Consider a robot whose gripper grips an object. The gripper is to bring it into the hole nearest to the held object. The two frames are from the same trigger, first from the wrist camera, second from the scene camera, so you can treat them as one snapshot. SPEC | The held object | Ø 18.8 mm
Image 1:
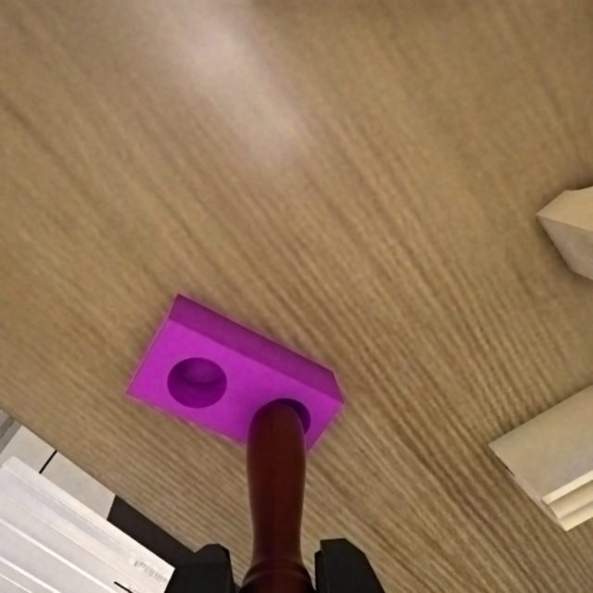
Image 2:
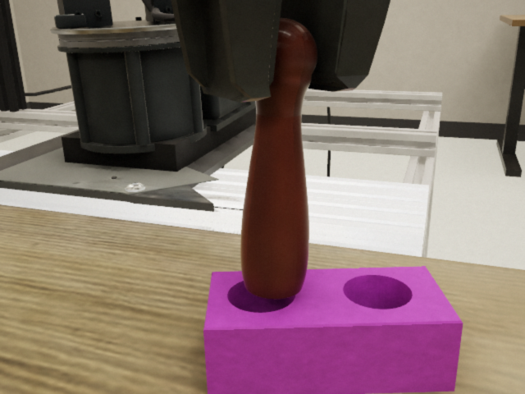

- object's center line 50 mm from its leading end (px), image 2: [278, 109]
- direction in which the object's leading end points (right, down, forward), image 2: [-0.02, 0.95, 0.30]
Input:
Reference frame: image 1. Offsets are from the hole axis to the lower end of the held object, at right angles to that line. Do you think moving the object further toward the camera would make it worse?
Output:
Yes
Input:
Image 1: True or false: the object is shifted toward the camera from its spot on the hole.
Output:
True
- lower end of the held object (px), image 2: [273, 286]
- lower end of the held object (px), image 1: [275, 422]
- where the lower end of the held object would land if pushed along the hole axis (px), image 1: [275, 417]
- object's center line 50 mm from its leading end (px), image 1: [276, 555]
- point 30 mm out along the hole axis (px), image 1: [291, 486]
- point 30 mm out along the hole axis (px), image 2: [259, 195]
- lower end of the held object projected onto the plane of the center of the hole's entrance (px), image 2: [273, 294]
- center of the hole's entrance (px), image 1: [283, 422]
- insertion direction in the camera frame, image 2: [0.02, 0.94, 0.34]
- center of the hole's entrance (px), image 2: [261, 294]
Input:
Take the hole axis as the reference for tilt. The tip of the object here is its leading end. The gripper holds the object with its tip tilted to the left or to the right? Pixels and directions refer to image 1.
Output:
The tip is tilted to the right.
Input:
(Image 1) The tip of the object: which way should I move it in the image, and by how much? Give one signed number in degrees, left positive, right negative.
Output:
3.2°
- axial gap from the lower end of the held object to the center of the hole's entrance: 2.6 mm
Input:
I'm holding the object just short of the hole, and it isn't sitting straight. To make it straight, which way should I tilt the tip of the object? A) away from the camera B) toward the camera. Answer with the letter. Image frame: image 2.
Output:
A
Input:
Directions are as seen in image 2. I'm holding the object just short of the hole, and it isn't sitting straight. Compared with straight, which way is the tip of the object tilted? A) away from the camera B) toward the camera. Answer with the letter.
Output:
B
